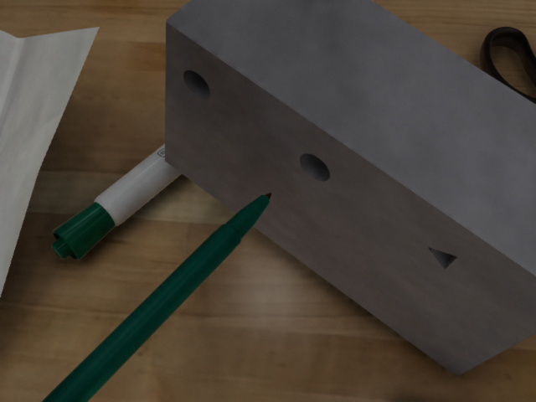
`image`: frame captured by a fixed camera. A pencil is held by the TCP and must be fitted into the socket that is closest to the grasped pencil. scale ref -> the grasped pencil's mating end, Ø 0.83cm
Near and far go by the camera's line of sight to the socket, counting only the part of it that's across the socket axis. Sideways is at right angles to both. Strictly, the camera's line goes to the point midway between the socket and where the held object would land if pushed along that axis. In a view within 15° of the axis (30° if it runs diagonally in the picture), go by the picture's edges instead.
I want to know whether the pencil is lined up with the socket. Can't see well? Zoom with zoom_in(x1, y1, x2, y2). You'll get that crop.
zoom_in(190, 100, 380, 290)
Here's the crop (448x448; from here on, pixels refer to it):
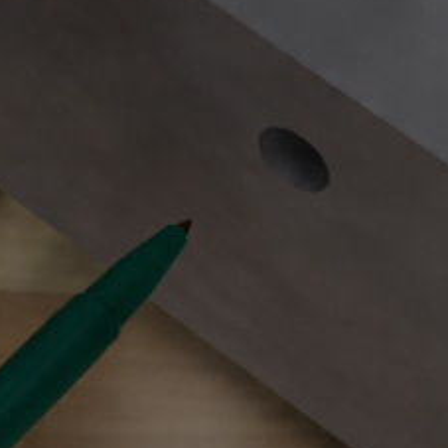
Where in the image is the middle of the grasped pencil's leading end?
x=190, y=220
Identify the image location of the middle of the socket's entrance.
x=293, y=160
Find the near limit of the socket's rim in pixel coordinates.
x=309, y=142
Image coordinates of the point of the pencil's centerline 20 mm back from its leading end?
x=102, y=309
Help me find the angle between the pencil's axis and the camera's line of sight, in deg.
56
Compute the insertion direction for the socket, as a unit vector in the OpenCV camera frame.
[0.59, -0.67, 0.46]
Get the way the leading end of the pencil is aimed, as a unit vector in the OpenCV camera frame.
[0.58, -0.59, 0.55]
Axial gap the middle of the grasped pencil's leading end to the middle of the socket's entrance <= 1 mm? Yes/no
no
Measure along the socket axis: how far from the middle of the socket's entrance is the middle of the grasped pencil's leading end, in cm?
1.74 cm
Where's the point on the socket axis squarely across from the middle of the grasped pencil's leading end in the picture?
x=223, y=241
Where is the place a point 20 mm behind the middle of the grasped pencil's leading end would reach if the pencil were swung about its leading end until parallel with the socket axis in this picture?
x=103, y=319
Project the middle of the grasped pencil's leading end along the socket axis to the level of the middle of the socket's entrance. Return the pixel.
x=261, y=140
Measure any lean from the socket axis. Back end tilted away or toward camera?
toward
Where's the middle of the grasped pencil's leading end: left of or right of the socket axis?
left
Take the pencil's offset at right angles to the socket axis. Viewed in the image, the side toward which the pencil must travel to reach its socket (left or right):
Right
